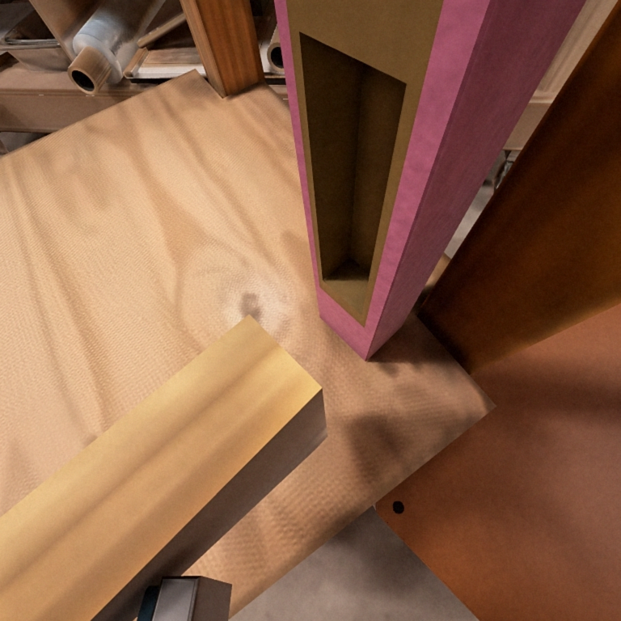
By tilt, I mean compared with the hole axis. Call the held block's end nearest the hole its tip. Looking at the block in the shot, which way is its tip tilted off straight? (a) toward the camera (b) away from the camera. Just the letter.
b
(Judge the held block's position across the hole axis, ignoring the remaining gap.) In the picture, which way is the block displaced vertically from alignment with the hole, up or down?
Down
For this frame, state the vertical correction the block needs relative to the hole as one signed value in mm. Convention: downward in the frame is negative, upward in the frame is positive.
+27.6 mm
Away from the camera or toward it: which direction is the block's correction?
Toward the camera.
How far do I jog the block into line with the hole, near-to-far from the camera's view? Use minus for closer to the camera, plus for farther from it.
-10.4 mm
